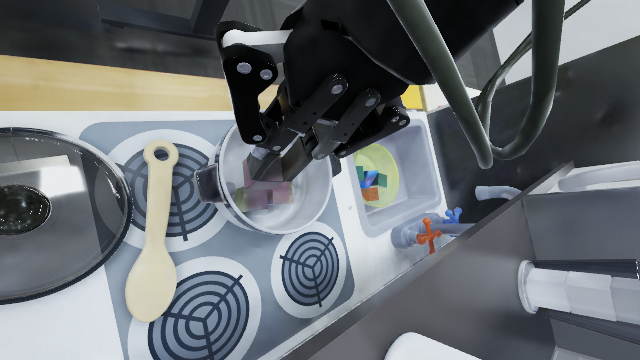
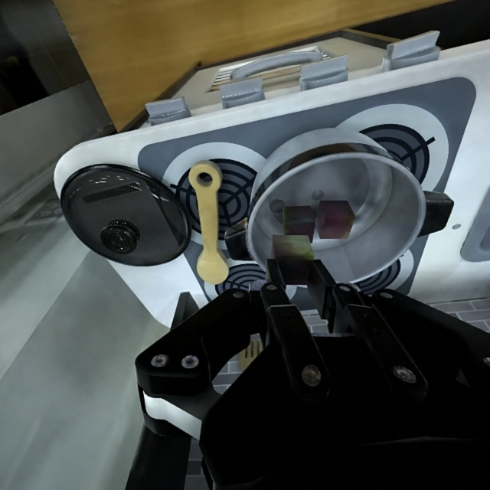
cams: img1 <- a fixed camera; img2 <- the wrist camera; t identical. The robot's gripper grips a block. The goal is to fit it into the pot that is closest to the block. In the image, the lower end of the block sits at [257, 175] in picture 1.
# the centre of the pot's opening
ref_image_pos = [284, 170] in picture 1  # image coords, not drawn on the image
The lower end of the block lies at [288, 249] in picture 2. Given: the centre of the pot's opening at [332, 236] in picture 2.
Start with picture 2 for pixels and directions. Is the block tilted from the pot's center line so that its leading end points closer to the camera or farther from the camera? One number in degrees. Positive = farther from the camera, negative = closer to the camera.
8
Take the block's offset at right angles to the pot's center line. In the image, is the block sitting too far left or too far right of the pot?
Left
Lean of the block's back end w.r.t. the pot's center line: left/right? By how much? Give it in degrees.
2° right
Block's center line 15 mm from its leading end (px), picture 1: [264, 170]
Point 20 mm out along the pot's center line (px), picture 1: [295, 166]
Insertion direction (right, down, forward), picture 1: [-0.61, 0.14, 0.78]
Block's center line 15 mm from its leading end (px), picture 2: [290, 261]
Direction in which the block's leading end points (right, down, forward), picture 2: [0.03, -0.57, 0.82]
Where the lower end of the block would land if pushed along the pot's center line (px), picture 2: [287, 244]
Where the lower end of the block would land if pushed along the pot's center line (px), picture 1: [254, 176]
